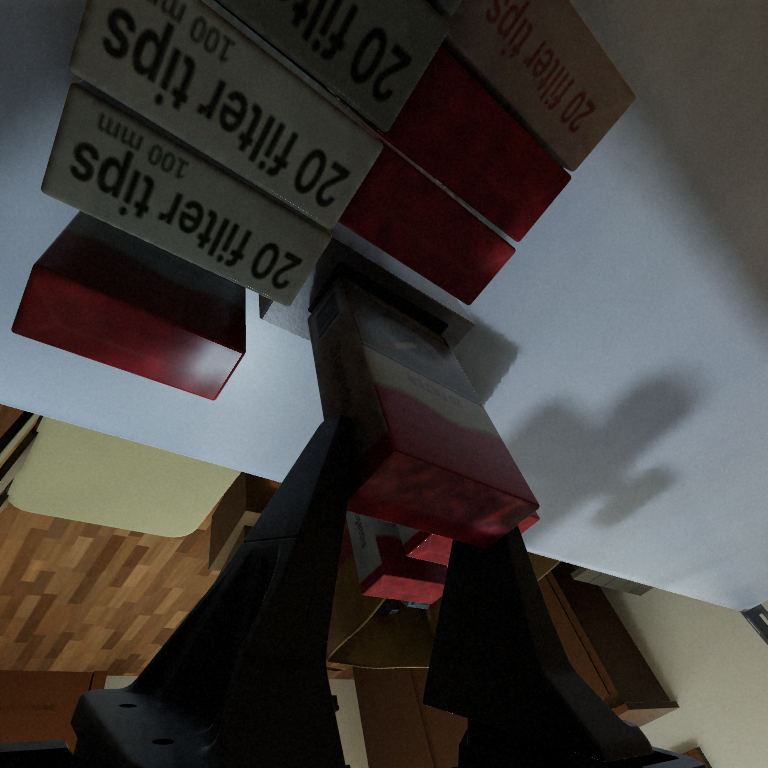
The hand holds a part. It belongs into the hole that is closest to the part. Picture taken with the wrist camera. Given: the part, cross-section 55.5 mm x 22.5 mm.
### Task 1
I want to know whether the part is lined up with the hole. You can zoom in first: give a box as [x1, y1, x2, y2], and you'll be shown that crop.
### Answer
[190, 180, 580, 570]
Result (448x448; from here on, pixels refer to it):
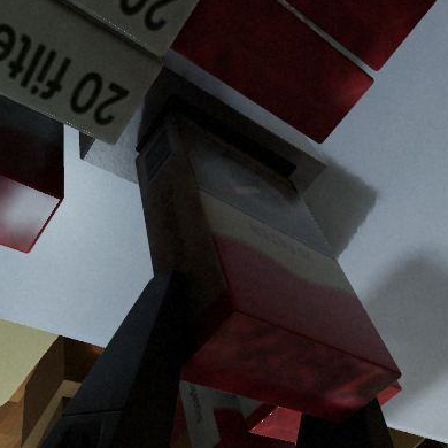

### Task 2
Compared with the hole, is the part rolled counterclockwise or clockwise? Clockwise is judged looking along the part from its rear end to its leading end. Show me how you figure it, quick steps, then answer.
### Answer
Across its leading end, its midline runs from (198, 194) to (237, 147)
Matched to the hole, that would run from (199, 194) to (236, 146)
So it's rolled about 2° clockwise
So: clockwise

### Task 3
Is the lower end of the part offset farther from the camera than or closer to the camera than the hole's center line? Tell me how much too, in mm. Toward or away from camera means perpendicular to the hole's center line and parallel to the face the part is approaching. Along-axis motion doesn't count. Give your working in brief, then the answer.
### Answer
Leading end at (217, 171), hole at (220, 158)
Gap along the axis ≈ 2.8 mm
Pushed straight in, it lands at (215, 167)
Its miss has a component of 5.7 px farther from the camera
Scale that way ≈ 2.35 px/mm
Offset = 5.7 / 2.35 = 2.4 mm
So: 2.4 mm farther

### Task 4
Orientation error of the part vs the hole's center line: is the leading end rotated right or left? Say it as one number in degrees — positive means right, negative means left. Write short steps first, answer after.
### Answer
Leading end at (217, 171)
50 mm back along its center line: (254, 266)
If it were straight, that would be at (257, 264)
The difference has a component of 3.7 px left
At about 3.56 px/mm, that's 3.7 / 3.56 = 1.0 mm
Its rear end leans asin(1.0 / 50) = 1° that way, so its leading end points right
So: 1

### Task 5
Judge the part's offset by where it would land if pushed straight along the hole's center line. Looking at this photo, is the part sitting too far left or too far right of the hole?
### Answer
It's sitting too far left.

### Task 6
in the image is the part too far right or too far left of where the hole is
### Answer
too far left

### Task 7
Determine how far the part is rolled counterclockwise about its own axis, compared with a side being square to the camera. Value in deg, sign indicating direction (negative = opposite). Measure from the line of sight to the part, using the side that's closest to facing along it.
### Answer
34

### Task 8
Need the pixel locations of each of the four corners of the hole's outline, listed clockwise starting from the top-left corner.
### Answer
(172, 92), (298, 166), (259, 212), (134, 150)

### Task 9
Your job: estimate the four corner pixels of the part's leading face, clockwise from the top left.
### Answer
(171, 107), (293, 181), (255, 223), (133, 160)

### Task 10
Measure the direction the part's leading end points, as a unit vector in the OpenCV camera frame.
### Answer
[-0.21, -0.63, 0.75]
